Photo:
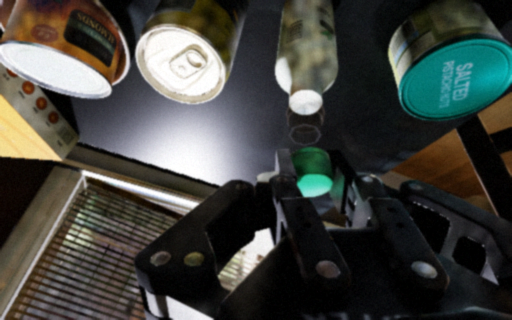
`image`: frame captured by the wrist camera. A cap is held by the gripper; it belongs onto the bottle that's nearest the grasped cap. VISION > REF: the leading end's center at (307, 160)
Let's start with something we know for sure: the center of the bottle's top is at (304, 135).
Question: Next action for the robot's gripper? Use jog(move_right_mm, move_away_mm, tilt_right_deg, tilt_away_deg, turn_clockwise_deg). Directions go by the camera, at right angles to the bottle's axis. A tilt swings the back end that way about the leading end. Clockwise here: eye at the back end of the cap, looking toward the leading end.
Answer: jog(-2.1, 0.1, -7, 1, 0)
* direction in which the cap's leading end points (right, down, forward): [0.00, -0.78, 0.62]
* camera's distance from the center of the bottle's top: 18.5 cm
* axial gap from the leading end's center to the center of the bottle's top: 20.4 mm
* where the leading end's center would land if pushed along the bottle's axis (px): (307, 135)
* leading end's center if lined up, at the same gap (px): (304, 160)
